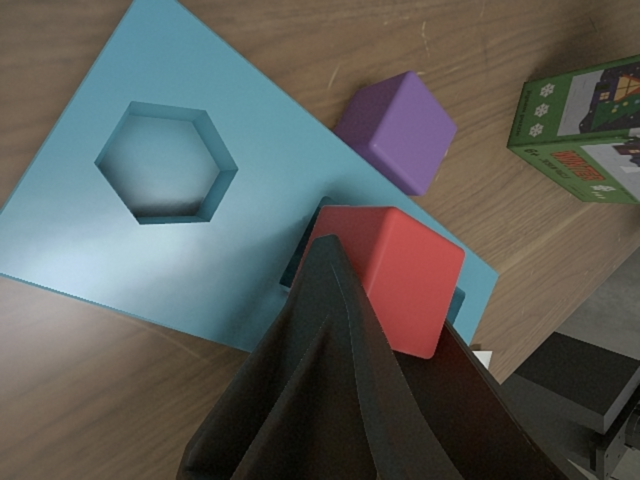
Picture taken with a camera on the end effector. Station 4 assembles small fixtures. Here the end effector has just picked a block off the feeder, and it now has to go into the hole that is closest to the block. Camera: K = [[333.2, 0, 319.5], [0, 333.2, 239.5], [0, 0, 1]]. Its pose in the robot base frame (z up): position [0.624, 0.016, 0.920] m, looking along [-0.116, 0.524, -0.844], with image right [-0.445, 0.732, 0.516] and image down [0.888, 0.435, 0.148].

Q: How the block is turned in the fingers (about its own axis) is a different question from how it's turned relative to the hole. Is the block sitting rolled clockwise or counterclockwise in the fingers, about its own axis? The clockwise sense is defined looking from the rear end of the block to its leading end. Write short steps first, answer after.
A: Across its leading end, its midline runs from [324, 313] to [357, 223]
Square in the fingers, that would run from [322, 313] to [358, 224]
So it's rolled about 2° counterclockwise
=> counterclockwise

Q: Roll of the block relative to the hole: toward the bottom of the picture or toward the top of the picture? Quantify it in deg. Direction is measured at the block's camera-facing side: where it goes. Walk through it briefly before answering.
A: Across its leading end, its midline runs from [324, 313] to [357, 223]
Matched to the hole, that would run from [320, 312] to [360, 225]
So it's rolled about 5° toward the bottom of the picture
=> down, 5°

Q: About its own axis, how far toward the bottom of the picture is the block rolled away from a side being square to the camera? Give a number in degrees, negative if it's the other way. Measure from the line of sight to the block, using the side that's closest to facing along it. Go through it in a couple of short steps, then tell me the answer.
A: Across its leading end, its midline runs from [324, 313] to [357, 223]
Square to the camera, that would run from [327, 314] to [353, 221]
So it's rolled about 6° toward the top of the picture
=> -6

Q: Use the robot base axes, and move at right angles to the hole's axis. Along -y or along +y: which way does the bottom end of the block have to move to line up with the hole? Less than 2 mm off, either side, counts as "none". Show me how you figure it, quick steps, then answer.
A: Move toward the bottom of the picture ≈ -2.5 mm, along [0.99, 0.13, 0.00]
Move to the far side ≈ -0.1 mm, along [-0.13, 0.99, 0.00]
y: -2.5 × 0.13 + -0.1 × 0.99 = -0.4 mm
=> none

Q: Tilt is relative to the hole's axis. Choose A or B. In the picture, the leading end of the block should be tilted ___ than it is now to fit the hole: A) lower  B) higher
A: B

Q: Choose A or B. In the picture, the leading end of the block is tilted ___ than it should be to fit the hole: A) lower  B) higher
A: A

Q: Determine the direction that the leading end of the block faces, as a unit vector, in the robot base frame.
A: [0.05, 0.01, -1.00]

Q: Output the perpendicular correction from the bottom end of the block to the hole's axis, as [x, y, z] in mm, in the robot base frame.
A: [-2.5, -0.4, 0.0]
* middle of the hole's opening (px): [337, 260]
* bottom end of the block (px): [340, 267]
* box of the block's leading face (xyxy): [283, 203, 388, 324]
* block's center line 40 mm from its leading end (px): [413, 288]
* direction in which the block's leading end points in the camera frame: [-0.53, -0.10, 0.84]
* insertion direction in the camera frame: [-0.52, -0.15, 0.84]
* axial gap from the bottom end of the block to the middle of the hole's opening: 3.8 mm
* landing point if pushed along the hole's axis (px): [335, 265]
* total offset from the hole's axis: 2.5 mm
